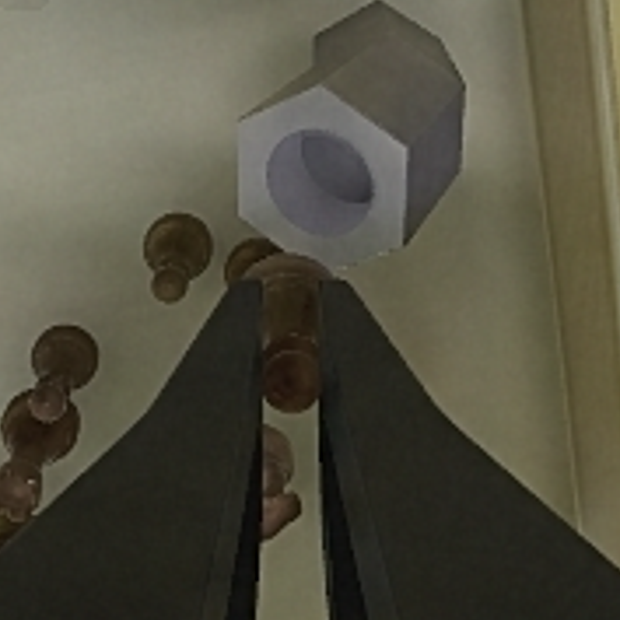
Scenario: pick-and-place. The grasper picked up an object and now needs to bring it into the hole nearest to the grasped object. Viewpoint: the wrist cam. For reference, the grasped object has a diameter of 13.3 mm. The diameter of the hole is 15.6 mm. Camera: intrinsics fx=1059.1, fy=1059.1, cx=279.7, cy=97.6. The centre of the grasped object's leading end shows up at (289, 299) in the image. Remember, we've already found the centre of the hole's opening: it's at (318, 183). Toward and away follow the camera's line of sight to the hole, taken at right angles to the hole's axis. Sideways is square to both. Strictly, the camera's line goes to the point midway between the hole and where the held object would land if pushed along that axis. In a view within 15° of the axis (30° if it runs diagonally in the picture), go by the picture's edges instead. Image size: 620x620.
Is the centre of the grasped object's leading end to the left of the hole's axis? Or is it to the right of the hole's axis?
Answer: right
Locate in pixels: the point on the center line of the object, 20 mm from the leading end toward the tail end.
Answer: (289, 396)
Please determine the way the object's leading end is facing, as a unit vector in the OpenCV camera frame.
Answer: [0.01, -0.33, 0.94]
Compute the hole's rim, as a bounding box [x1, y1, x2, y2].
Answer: [266, 129, 373, 236]
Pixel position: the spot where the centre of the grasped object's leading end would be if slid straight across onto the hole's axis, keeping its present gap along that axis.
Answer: (268, 232)
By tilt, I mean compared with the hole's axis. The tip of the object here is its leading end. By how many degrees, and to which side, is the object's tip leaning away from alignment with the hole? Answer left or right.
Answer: 19 degrees, left
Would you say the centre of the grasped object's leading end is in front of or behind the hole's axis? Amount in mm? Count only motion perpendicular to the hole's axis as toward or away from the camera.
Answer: behind, 5.1 mm
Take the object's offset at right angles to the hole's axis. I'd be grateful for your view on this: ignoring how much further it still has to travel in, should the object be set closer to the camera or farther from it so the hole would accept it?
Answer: closer
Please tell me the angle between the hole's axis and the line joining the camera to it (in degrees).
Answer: 31°
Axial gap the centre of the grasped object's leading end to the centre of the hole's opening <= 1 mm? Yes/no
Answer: no
